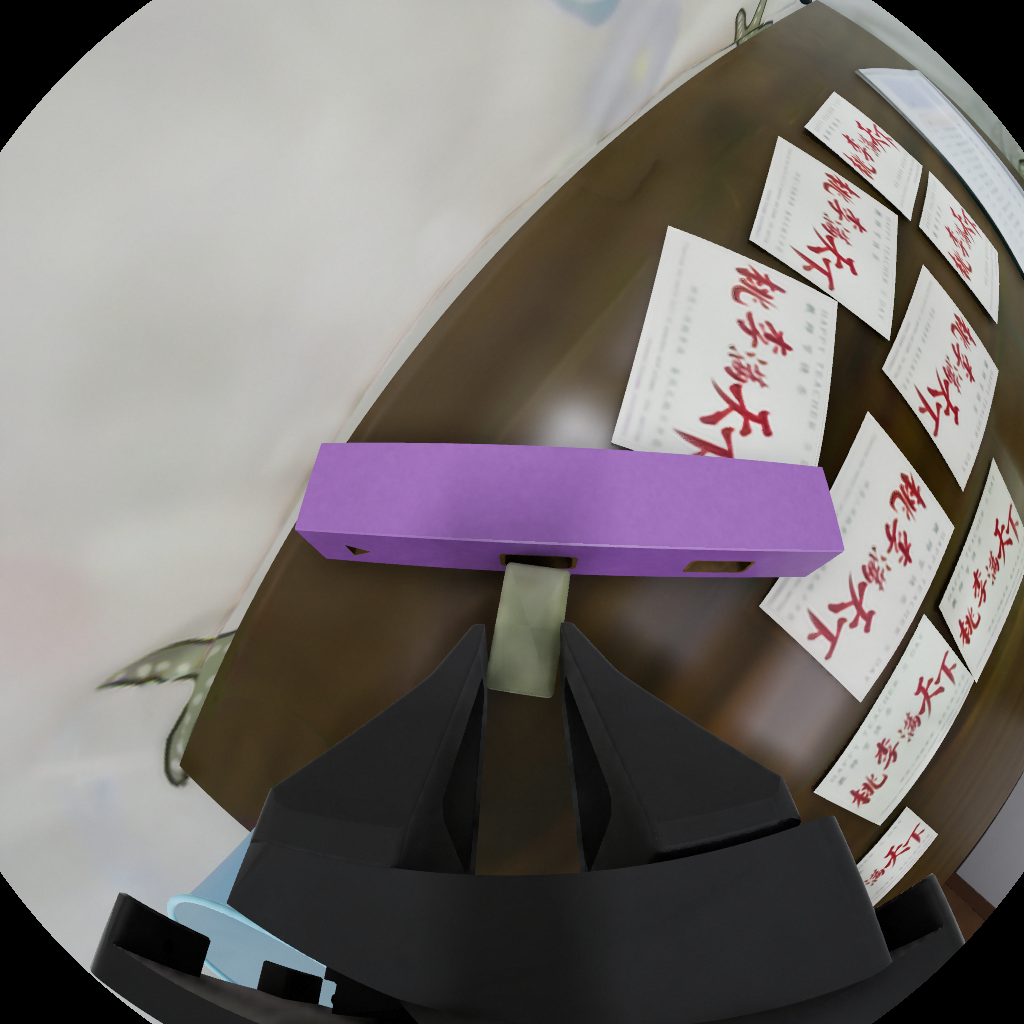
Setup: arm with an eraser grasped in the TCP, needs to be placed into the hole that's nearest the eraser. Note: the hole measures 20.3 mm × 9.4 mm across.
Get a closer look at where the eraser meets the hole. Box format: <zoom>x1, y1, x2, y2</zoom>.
<zoom>390, 510, 630, 750</zoom>
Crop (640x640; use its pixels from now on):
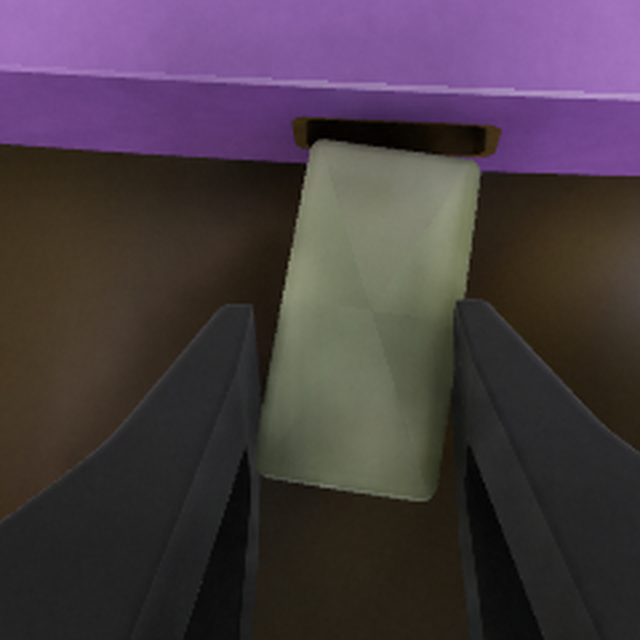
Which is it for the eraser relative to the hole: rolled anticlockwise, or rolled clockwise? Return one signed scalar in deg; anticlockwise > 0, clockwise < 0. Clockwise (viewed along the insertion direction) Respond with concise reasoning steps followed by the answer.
Across its leading end, its midline runs from (313, 145) to (480, 168)
Matched to the hole, that would run from (313, 145) to (480, 168)
So it's rolled about 0°
Final answer: 0
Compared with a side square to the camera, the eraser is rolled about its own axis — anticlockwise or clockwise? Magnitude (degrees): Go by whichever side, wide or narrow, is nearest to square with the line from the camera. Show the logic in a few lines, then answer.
Across its leading end, its midline runs from (313, 145) to (480, 168)
Square to the camera, that would run from (313, 144) to (479, 169)
So it's rolled about 2° anticlockwise
Final answer: 2° anticlockwise
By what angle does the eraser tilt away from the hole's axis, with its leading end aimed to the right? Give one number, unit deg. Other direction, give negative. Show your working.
Leading end at (396, 157)
30 mm back along its center line: (352, 430)
If it were straight, that would be at (382, 434)
The difference has a component of 30.3 px to the left
At about 9.94 px/mm, that's 30.3 / 9.94 = 3.0 mm
Its back end leans asin(3.0 / 30) = 6° that way, so its leading end points to the right
Final answer: 6
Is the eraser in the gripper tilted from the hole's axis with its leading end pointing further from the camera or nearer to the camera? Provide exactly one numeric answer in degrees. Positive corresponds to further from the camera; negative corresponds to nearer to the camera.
1
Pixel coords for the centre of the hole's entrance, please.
(396, 138)
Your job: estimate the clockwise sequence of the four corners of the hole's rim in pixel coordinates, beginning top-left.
(302, 118), (491, 126), (483, 155), (306, 148)
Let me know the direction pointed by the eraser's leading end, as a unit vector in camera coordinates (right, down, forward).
[0.17, -0.87, 0.46]
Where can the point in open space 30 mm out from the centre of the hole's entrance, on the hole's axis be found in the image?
(382, 407)
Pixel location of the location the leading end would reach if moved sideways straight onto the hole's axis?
(394, 164)
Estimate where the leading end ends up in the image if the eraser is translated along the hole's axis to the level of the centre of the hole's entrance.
(397, 130)
